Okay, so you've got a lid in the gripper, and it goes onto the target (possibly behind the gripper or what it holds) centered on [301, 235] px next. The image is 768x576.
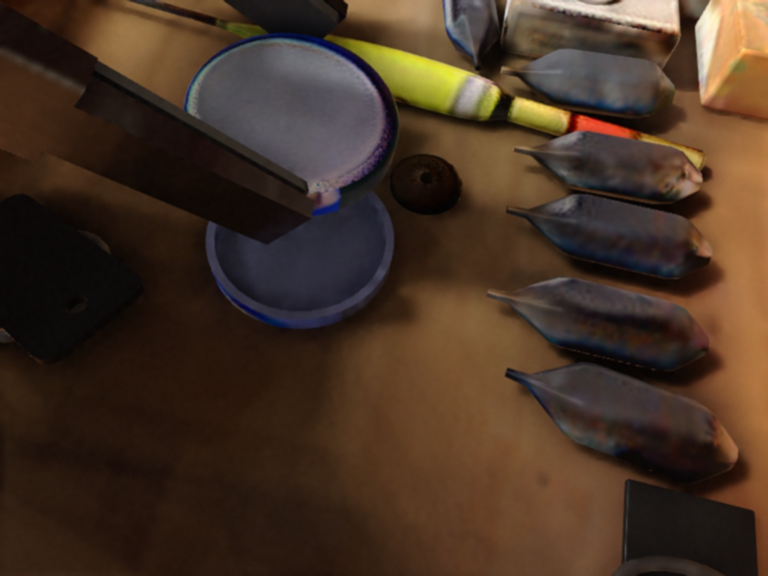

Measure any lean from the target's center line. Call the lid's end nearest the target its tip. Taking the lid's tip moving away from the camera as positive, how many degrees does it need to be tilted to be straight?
-3°
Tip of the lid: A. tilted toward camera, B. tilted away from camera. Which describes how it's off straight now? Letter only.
B
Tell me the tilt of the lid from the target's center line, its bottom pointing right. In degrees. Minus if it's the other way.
-4
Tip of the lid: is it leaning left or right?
Left.
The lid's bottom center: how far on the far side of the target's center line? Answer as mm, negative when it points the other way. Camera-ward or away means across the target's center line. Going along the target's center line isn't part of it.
15.4
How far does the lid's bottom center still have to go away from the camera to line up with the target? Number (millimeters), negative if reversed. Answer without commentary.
-15.4
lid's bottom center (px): [293, 128]
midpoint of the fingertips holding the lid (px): [306, 115]
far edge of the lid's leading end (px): [289, 52]
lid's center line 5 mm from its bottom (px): [294, 113]
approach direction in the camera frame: [-0.08, 0.48, 0.87]
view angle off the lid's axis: 40°
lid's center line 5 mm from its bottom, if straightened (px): [292, 112]
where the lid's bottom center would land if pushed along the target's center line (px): [296, 184]
